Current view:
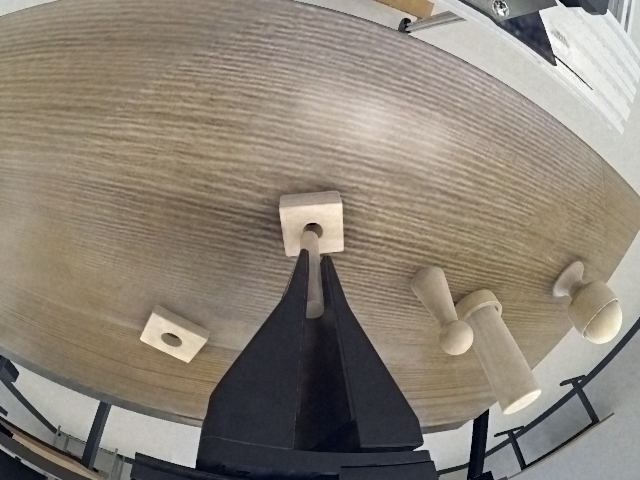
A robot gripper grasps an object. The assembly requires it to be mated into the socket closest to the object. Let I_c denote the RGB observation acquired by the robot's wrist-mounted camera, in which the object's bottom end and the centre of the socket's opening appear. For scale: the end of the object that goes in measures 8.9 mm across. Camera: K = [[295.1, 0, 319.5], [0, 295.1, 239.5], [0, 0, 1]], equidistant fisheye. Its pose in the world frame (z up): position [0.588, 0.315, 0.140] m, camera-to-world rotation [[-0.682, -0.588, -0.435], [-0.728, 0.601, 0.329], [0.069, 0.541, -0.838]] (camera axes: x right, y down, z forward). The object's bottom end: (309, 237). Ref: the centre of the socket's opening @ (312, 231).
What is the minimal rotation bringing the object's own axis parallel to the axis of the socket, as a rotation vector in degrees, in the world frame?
[1, 0, 0]

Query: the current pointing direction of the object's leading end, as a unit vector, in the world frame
[-0.01, -0.01, -1.00]

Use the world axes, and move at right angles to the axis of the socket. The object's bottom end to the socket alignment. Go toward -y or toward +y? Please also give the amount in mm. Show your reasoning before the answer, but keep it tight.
Move to the right ≈ 2.0 mm, along [-0.64, -0.76, 0.00]
Move further from the camera ≈ -1.8 mm, along [-0.76, 0.64, 0.00]
y: 2.0 × -0.76 + -1.8 × 0.64 = -2.7 mm
=> -y, 2.7 mm

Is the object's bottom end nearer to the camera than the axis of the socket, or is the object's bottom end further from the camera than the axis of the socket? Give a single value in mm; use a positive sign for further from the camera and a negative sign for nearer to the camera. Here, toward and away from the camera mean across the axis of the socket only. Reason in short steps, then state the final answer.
Leading end at (309, 237), socket at (312, 231)
Gap along the axis ≈ 2.5 mm
Pushed straight in, it lands at (308, 235)
Its miss has a component of 3.0 px further from the camera
Scale that way ≈ 1.72 px/mm
Offset = 3.0 / 1.72 = 1.7 mm
=> 1.7

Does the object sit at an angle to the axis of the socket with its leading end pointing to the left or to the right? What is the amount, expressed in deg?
Right, 1°
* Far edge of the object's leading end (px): (309, 245)
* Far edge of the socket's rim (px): (313, 240)
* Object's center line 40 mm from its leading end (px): (311, 294)
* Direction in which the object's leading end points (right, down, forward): [-0.05, -0.54, 0.84]
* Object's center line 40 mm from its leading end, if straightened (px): (313, 294)
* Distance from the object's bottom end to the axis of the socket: 2.7 mm
